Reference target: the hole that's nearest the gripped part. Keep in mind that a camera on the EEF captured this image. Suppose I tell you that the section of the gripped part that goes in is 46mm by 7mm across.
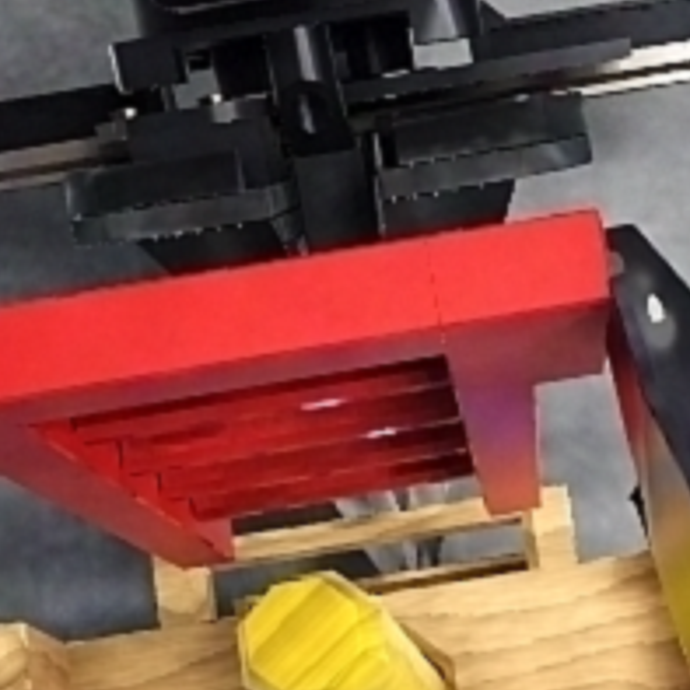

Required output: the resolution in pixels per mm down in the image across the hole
6.7

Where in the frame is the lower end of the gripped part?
[362, 517]

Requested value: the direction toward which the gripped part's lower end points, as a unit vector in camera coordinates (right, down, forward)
[-0.03, 0.11, 0.99]

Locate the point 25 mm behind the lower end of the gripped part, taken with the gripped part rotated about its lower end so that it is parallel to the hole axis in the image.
[325, 464]

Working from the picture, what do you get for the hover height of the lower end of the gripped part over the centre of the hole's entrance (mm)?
30.1 mm

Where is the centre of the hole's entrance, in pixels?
[363, 562]

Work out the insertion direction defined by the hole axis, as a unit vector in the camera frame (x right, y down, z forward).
[0.03, 0.21, 0.98]

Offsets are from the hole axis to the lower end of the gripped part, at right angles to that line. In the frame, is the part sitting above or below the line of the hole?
Below

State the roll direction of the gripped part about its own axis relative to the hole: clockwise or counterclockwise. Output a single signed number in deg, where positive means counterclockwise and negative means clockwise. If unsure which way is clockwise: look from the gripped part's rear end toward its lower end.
1

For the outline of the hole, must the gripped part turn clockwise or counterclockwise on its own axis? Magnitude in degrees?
clockwise, 1 degree

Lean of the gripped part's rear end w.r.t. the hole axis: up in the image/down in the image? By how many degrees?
down, 6 degrees

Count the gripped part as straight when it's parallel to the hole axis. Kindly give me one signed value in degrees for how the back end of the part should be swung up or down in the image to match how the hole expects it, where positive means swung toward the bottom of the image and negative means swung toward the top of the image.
-6°

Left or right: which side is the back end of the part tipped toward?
Right

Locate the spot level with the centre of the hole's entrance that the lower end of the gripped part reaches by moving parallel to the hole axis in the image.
[397, 568]

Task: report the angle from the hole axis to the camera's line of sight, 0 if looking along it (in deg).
16 degrees
